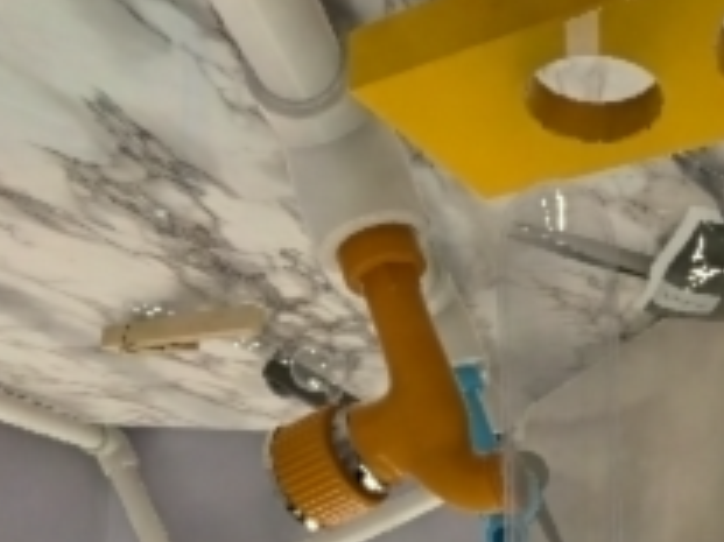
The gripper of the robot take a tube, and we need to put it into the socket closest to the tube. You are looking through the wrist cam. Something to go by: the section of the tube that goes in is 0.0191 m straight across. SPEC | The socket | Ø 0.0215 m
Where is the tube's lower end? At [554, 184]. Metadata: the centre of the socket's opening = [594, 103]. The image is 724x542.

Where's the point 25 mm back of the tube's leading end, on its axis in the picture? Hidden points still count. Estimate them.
[558, 344]

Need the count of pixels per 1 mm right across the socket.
6.2

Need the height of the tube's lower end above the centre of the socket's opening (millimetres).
13.0

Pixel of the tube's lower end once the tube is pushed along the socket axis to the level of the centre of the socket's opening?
[558, 103]

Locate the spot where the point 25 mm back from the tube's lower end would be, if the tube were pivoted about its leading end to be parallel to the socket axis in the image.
[548, 340]

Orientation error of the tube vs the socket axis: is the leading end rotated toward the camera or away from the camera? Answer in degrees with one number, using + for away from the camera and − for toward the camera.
-5

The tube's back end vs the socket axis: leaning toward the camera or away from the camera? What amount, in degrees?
5 degrees away

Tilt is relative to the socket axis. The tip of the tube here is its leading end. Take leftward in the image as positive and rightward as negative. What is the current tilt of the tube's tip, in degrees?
4°

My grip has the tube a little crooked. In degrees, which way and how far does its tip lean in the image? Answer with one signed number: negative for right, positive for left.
4°
